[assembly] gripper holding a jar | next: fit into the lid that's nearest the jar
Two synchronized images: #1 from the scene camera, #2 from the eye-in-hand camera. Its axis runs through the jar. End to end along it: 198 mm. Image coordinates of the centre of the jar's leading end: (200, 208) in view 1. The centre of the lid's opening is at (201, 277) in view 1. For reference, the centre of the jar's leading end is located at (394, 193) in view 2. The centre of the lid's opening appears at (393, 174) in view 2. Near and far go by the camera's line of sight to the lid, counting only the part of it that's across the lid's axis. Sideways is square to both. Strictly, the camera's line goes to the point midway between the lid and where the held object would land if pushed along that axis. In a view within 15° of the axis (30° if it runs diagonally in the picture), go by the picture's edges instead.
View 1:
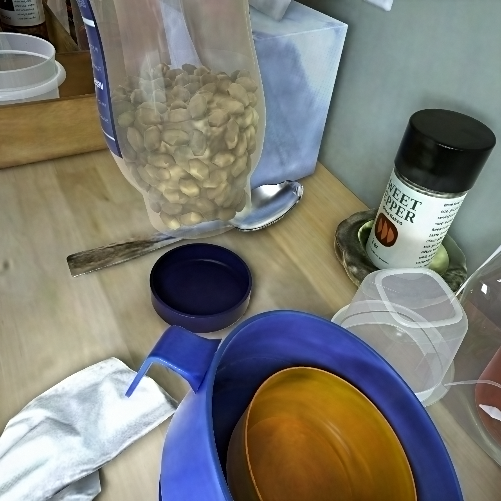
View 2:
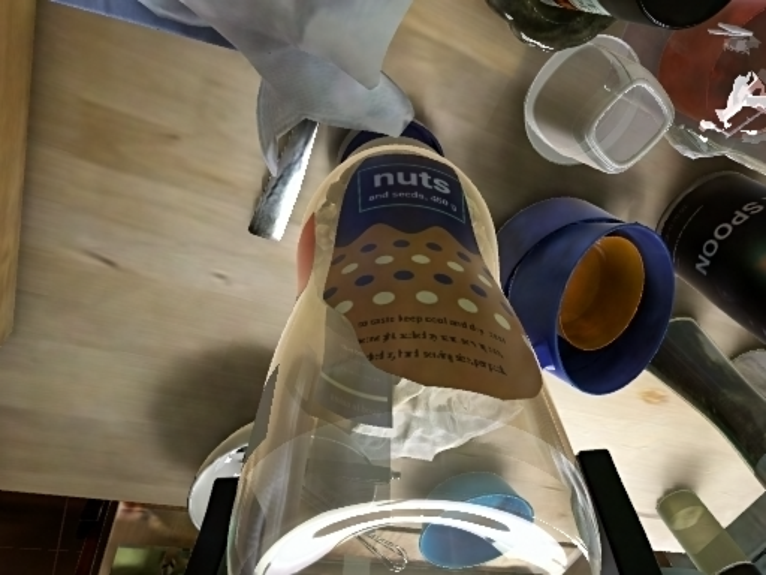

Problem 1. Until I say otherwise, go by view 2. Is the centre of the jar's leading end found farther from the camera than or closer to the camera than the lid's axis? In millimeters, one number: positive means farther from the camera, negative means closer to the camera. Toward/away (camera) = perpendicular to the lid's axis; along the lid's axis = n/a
-10.9

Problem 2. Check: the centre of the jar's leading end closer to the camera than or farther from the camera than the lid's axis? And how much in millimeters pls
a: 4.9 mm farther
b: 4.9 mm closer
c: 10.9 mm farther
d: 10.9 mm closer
d

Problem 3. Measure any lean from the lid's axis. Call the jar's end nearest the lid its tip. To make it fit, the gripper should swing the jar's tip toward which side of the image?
Left

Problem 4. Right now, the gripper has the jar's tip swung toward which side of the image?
Right
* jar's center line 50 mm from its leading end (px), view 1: (188, 128)
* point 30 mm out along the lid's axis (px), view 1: (203, 243)
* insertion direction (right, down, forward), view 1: [-0.10, 0.72, 0.69]
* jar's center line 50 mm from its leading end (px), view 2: (395, 240)
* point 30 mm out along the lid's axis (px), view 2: (404, 192)
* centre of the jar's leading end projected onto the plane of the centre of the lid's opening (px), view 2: (377, 163)
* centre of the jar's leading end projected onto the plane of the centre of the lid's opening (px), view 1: (198, 264)
